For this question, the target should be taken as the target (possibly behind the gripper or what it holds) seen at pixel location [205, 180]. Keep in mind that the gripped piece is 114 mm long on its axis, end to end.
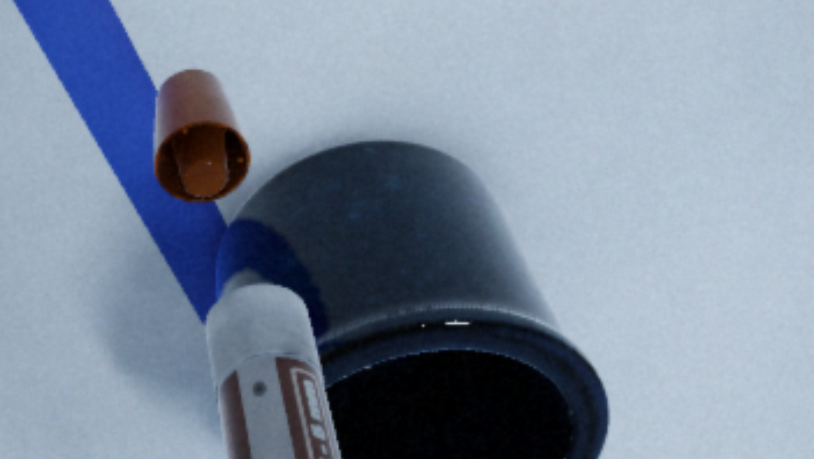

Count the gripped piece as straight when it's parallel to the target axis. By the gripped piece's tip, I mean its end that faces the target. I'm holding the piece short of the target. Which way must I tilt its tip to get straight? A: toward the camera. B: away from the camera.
B
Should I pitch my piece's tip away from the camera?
Yes.
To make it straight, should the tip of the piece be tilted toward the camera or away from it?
The tip should be tilted 2° away from the camera.
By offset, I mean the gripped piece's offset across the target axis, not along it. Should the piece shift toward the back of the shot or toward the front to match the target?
Toward the front
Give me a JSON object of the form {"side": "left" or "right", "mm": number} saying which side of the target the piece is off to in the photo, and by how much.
{"side": "right", "mm": 4.3}
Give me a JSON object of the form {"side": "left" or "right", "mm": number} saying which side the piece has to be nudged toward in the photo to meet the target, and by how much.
{"side": "left", "mm": 4.3}
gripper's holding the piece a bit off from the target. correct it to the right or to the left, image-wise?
to the left
